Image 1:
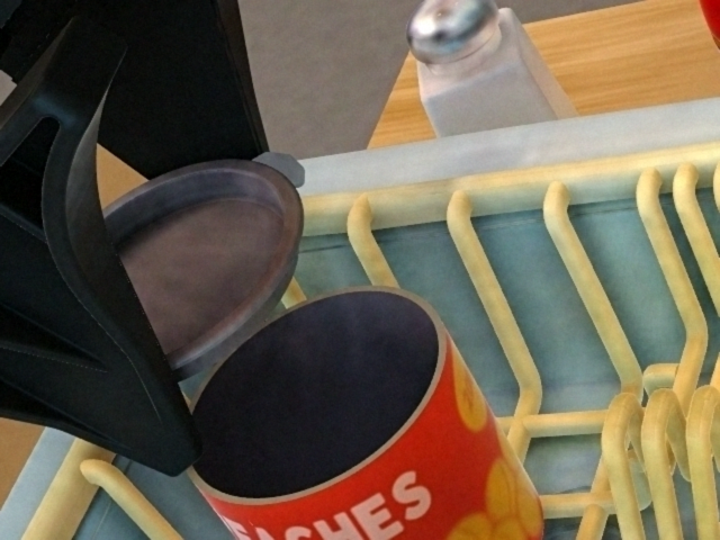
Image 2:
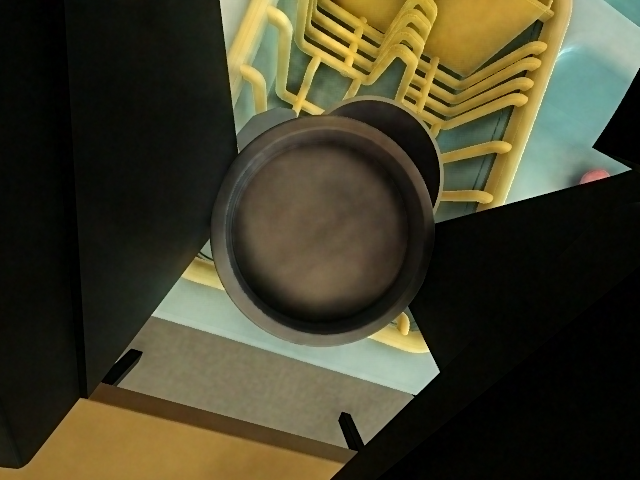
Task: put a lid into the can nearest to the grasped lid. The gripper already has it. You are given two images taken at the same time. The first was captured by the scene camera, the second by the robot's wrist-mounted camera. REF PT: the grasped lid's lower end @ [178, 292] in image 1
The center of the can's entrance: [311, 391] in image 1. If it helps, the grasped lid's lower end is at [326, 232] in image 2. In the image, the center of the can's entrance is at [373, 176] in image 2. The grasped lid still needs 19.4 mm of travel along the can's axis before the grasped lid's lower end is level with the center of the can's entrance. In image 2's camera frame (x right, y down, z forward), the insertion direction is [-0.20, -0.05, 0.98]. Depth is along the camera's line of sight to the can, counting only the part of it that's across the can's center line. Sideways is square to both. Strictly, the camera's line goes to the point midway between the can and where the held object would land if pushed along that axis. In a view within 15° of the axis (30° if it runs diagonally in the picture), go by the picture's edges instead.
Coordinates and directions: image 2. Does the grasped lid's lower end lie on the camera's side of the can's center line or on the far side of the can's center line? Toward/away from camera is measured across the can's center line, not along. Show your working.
Image 2: leading end at [326, 232], can at [373, 176]
Image 1: leading end at [178, 292], can at [311, 391]
Let g be the gap along the axis, d the offset away from image 2's camera, and s the offset downward in image 2
s ≈ 14.8 mm
In image 2 it looks -19.8 mm out along the axis: 0.42 g + 0.9 d - 0.14 s = -19.8
In image 1 it looks 33.4 mm out along the axis: 0.8 g - 0.6 d + 0.05 s = 33.4
Solving: g = 19.3 mm, d = -28.7 mm
Answer: Camera's side
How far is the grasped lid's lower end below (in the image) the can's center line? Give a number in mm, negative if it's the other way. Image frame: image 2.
14.8
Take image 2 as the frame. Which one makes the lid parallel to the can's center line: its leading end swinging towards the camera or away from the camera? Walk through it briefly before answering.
Leading end at [326, 232]
10 mm back along its center line: [335, 233]
If it were straight, that would be at [334, 233]
The difference has a component of 1.0 px away from the camera
At about 3.49 px/mm, that's 1.0 / 3.49 = 0.3 mm
Its rear end leans asin(0.3 / 10) = 2° that way, so its leading end points towards the camera
Answer: Away
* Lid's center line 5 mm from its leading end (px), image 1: [167, 277]
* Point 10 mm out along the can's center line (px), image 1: [290, 359]
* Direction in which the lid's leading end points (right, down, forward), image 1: [0.42, 0.69, 0.60]
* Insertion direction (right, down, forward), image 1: [0.42, 0.70, 0.57]
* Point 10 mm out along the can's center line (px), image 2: [384, 171]
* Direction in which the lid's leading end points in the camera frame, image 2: [-0.23, -0.05, 0.97]
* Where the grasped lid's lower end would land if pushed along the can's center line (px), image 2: [314, 231]
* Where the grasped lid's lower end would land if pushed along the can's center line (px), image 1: [220, 354]
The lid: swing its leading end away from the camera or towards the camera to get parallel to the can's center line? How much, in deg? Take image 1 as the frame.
Towards, 2°
